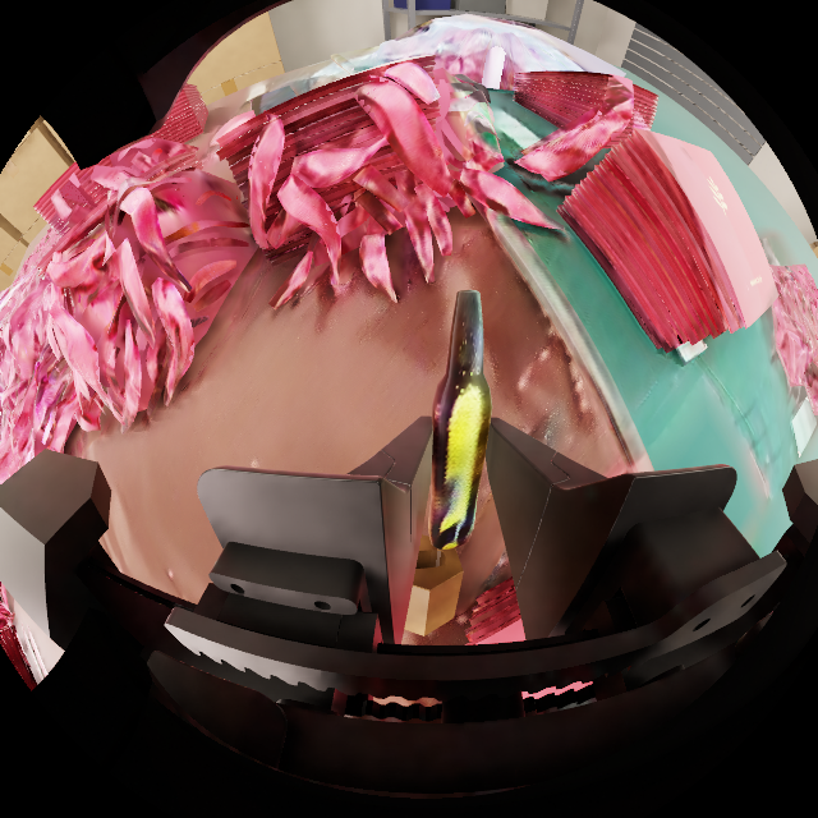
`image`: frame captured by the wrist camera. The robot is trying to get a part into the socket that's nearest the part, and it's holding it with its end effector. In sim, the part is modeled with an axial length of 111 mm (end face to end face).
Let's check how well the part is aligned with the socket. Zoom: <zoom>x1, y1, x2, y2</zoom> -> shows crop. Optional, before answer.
<zoom>330, 360, 570, 600</zoom>
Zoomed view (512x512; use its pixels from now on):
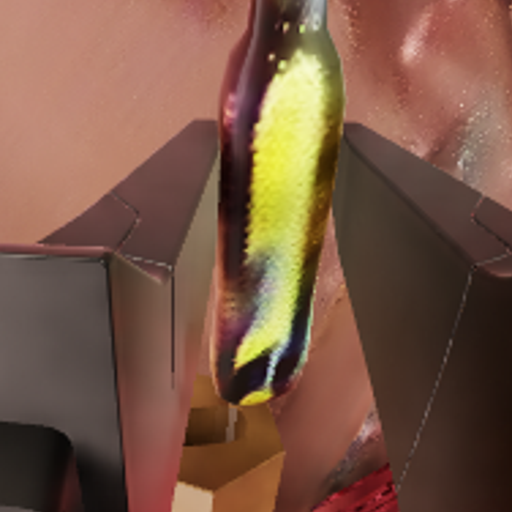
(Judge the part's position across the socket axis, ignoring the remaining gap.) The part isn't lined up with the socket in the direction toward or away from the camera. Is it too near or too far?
Too far
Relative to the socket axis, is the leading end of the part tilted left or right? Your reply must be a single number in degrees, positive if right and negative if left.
1
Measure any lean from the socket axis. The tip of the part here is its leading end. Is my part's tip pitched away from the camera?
Yes.
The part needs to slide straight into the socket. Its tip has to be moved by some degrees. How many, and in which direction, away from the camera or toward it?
14 degrees, toward the camera.
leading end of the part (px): [253, 396]
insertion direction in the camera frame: [-0.03, 0.95, 0.32]
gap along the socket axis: 3.4 mm
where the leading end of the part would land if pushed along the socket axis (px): [251, 407]
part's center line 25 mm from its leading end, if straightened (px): [265, 303]
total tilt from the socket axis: 14°
